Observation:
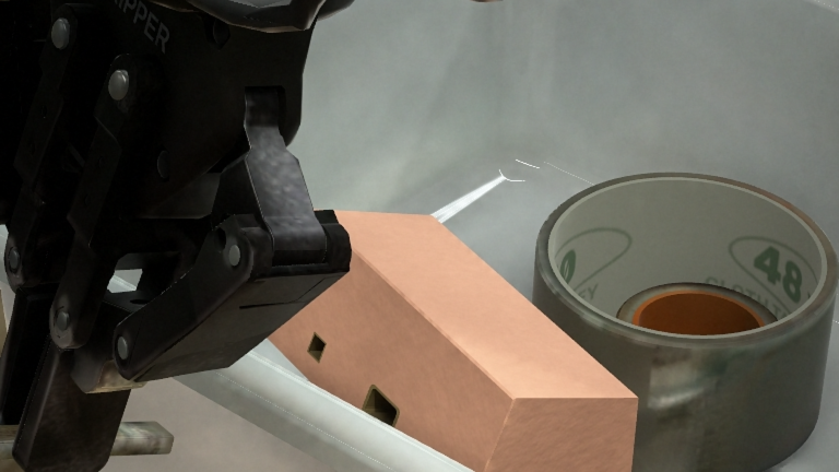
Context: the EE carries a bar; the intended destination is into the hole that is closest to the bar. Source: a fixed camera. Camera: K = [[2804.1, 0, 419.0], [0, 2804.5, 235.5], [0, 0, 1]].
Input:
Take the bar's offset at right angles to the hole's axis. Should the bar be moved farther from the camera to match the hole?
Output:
No

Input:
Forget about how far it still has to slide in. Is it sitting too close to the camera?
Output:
No

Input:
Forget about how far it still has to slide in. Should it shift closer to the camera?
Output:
Yes

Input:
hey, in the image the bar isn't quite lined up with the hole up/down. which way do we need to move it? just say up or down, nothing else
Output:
up

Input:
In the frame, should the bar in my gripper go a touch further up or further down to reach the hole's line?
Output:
up

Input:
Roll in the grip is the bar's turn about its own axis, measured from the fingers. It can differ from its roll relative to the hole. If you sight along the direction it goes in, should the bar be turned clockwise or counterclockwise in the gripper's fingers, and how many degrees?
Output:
Clockwise, 9 degrees

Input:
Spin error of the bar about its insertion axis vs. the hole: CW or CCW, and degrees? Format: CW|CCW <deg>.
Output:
CCW 7

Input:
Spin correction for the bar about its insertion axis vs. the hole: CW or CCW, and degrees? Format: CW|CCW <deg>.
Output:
CW 7

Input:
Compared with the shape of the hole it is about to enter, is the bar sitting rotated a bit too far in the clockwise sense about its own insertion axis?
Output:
No
